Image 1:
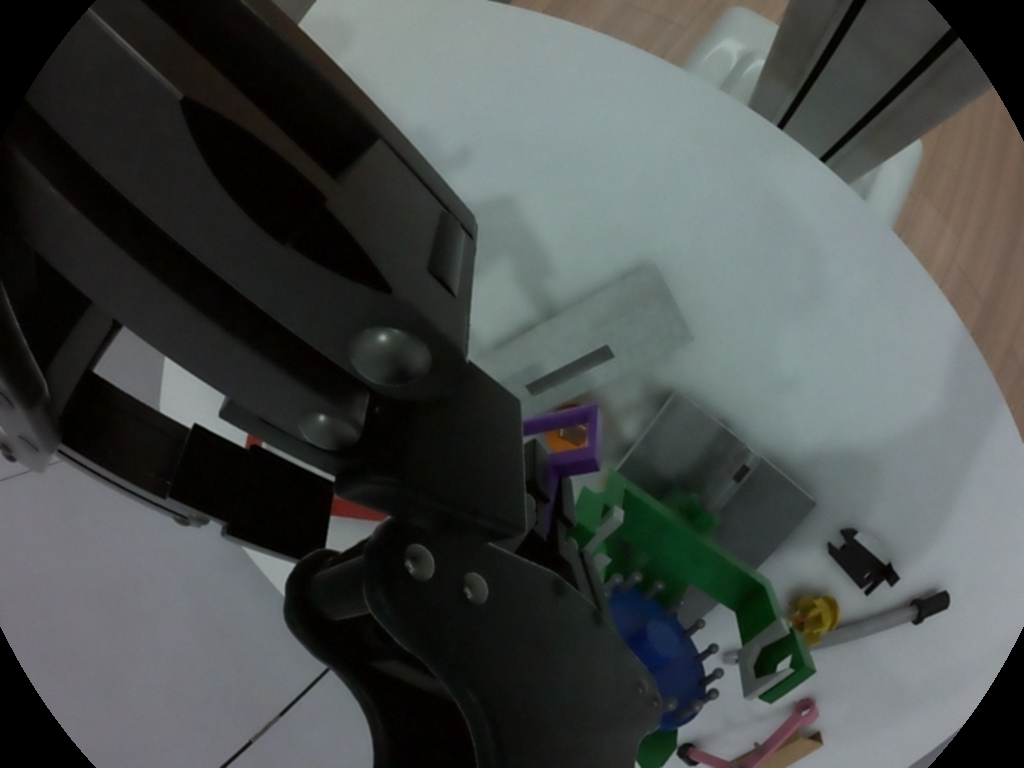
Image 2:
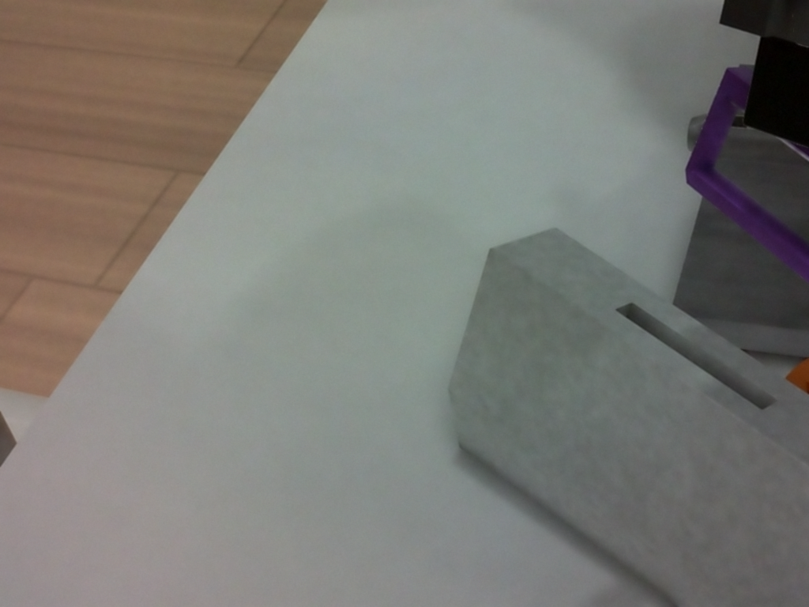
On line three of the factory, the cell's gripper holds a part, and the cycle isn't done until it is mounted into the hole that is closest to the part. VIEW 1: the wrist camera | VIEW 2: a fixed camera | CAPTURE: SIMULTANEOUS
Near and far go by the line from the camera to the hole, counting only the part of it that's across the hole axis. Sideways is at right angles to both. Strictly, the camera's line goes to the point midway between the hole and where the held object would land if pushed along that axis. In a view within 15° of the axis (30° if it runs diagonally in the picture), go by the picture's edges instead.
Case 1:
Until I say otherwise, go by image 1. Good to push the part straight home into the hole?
No. Roll the part 12° counterclockwise, as seen from its back end. Move the part 6 mm right and 1 mm farther from the camera. Then push it straight in.
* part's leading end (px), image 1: (544, 418)
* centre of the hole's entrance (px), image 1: (568, 371)
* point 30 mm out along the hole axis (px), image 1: (563, 415)
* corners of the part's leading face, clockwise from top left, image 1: (491, 424), (596, 400), (601, 412), (497, 434)
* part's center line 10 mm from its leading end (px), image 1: (540, 437)
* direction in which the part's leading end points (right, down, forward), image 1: [0.20, -0.56, 0.80]
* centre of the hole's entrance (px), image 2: (694, 354)
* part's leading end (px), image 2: (753, 232)
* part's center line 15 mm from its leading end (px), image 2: (781, 168)
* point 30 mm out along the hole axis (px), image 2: (741, 238)
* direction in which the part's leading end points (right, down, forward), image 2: [-0.25, 0.81, 0.53]
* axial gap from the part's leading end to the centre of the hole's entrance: 35 mm
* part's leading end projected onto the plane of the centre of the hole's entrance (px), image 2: (696, 370)
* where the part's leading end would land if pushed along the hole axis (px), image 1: (554, 367)
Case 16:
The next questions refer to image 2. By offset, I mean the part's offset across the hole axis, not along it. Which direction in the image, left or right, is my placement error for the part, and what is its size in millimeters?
Right, 2 mm
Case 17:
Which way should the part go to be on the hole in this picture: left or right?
left
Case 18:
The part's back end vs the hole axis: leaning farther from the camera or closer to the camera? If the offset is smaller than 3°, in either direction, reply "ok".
ok
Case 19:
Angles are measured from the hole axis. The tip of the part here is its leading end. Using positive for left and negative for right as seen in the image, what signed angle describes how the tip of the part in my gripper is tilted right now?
2°
